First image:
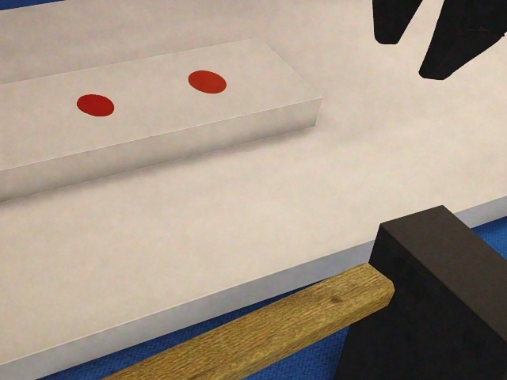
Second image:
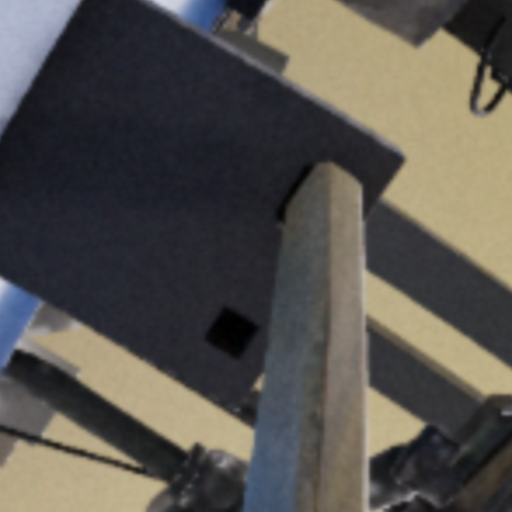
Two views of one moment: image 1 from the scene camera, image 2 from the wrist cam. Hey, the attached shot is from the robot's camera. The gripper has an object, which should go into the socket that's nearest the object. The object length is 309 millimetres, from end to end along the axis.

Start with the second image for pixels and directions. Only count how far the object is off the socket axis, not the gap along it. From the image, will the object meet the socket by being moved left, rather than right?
Yes
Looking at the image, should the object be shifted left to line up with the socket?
Yes
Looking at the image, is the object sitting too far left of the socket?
No
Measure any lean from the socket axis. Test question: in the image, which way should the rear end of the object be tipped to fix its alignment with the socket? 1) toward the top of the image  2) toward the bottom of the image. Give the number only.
1
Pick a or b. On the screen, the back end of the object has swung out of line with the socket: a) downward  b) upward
a
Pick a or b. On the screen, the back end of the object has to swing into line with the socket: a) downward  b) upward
b
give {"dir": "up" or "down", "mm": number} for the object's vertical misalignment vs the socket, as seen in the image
{"dir": "up", "mm": 3.0}
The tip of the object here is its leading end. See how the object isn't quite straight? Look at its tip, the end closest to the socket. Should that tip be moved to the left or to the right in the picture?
Left
